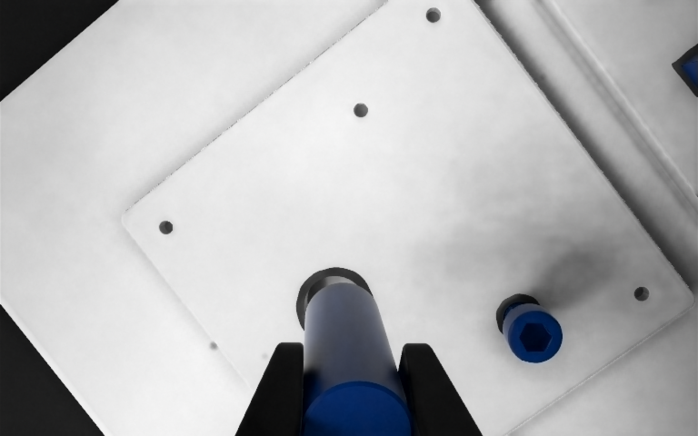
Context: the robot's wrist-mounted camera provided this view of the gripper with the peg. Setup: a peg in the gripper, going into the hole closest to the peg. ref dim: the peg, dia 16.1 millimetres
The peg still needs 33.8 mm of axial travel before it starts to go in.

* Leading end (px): (342, 317)
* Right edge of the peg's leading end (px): (379, 316)
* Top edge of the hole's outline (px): (335, 275)
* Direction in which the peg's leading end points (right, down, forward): [-0.05, -0.18, 0.98]
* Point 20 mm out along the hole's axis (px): (327, 326)
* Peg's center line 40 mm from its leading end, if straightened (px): (321, 382)
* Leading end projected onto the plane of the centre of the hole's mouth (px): (352, 286)
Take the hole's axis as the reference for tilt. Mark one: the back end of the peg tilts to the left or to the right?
right
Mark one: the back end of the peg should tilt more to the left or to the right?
left
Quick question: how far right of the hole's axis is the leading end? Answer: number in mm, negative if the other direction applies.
5
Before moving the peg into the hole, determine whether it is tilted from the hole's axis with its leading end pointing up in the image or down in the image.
Up
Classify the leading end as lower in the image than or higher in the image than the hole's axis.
Higher
